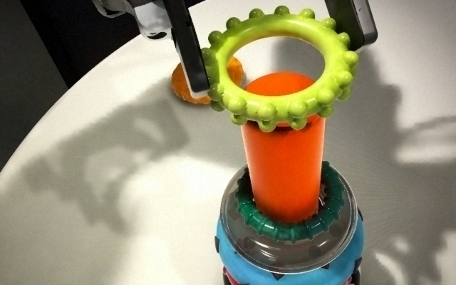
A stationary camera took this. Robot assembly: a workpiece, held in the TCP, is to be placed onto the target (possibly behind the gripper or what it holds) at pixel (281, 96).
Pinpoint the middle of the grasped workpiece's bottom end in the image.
(275, 76)

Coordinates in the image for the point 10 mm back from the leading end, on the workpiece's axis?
(275, 59)

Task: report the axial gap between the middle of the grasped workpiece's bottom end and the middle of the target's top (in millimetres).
8.4

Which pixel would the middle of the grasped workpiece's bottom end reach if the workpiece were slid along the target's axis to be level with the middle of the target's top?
(276, 90)

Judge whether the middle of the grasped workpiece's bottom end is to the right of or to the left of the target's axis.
Left

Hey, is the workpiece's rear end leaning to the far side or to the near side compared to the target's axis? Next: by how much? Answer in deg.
4.4 deg to the near side

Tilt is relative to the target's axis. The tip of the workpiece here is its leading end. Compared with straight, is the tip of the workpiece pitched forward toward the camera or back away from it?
The tip is pitched back away from the camera.

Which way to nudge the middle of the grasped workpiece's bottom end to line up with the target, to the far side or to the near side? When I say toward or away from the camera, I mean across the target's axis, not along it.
Near side

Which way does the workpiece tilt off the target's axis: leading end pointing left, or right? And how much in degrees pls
1.4 deg left

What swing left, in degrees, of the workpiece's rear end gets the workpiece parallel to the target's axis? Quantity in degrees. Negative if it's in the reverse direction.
1.4
